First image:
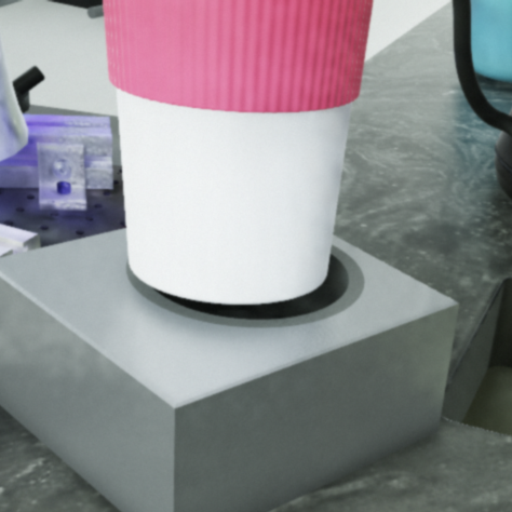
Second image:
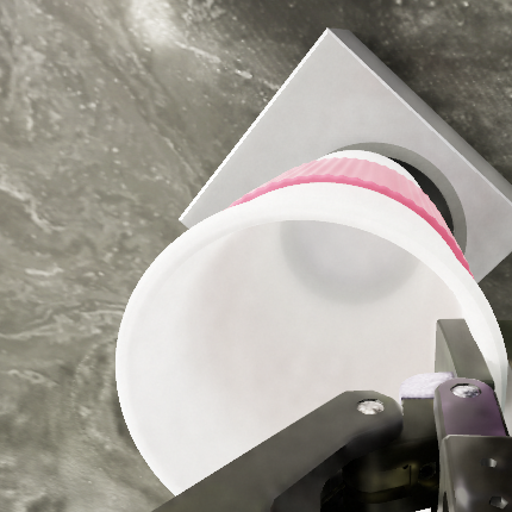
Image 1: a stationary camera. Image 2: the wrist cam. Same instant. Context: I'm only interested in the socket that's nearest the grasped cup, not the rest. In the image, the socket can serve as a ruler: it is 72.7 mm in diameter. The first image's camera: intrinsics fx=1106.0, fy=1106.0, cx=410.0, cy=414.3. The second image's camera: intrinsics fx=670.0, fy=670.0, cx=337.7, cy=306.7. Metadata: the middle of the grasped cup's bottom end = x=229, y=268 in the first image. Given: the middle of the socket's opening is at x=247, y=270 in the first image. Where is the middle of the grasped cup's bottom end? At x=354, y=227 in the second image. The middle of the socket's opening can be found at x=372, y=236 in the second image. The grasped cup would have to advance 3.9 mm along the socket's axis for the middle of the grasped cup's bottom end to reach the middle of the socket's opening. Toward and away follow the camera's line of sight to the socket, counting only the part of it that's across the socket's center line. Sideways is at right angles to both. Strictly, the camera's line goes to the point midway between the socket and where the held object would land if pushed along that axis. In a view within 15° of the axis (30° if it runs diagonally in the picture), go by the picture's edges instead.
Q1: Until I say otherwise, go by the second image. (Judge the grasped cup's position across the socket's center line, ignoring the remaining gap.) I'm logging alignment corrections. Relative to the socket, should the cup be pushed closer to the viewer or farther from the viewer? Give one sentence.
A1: It should be pushed farther from the viewer.
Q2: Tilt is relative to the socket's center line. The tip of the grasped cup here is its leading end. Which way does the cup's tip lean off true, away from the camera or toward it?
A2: Away
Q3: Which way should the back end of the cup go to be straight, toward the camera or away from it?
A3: Away from the camera, by 3°.
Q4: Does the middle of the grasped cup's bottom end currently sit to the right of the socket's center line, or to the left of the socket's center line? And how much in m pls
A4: 0.009 m left
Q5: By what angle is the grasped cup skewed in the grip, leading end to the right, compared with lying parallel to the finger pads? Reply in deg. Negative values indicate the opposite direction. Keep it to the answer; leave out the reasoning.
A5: 4
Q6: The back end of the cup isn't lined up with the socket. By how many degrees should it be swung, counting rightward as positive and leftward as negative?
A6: -4°
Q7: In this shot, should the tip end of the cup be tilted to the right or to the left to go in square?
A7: It should be tilted to the right.
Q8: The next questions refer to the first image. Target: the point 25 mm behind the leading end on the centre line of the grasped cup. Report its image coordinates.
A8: x=232, y=198
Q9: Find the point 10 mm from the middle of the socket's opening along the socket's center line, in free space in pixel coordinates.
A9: x=248, y=245
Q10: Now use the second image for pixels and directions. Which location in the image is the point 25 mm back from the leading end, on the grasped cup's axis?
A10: x=350, y=241
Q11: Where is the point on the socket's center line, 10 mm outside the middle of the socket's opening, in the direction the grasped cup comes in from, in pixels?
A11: x=370, y=242
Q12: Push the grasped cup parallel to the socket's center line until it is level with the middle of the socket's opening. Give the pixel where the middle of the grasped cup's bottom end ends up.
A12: x=355, y=224
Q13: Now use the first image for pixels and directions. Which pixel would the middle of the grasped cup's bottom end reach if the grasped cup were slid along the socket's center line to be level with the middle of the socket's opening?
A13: x=229, y=278
